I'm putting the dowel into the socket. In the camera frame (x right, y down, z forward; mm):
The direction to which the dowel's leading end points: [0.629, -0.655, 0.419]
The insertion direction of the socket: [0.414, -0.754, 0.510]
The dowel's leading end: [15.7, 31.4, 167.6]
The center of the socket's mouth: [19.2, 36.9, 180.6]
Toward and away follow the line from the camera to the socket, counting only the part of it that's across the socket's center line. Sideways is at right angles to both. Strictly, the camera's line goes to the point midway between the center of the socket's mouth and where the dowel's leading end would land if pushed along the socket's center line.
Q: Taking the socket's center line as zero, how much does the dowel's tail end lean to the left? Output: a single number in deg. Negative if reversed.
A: 14
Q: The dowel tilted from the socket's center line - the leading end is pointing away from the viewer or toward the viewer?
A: Toward
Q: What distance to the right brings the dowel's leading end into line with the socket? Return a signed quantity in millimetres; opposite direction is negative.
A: 3.2
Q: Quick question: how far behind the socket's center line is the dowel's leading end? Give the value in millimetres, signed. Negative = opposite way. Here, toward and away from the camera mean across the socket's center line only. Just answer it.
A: -13.6
